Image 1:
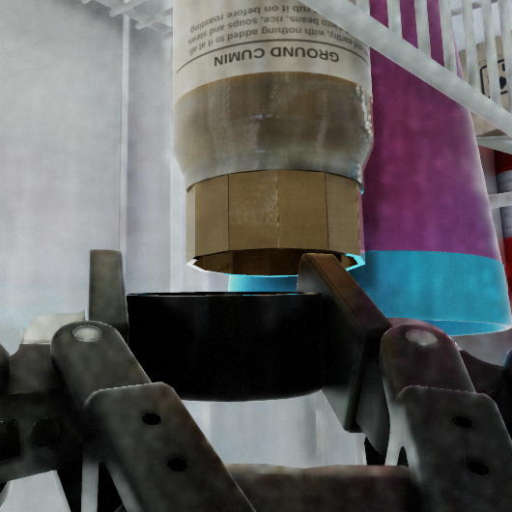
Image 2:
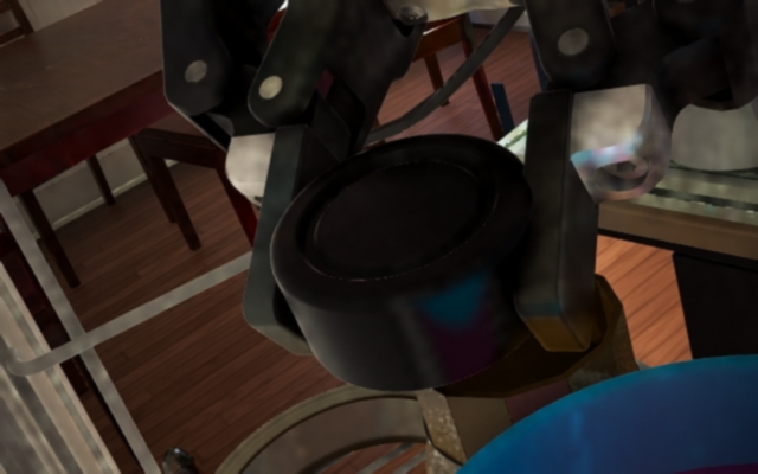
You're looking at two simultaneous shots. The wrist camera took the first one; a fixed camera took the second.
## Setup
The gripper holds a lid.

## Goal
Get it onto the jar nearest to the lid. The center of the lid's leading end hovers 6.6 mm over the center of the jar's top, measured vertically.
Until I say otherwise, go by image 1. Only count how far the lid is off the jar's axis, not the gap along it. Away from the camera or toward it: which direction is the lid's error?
Toward the camera.
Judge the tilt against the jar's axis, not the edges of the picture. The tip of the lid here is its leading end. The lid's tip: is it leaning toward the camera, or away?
toward
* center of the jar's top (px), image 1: (274, 264)
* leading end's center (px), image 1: (216, 293)
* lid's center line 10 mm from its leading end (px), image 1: (217, 340)
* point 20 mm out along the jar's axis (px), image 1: (277, 359)
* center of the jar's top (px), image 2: (509, 323)
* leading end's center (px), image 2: (428, 295)
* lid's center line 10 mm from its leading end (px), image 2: (412, 252)
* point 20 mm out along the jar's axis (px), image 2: (479, 223)
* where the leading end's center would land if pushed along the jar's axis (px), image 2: (439, 326)
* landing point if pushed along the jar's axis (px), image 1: (216, 262)
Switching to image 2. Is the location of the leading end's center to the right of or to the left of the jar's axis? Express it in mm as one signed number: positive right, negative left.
-11.5
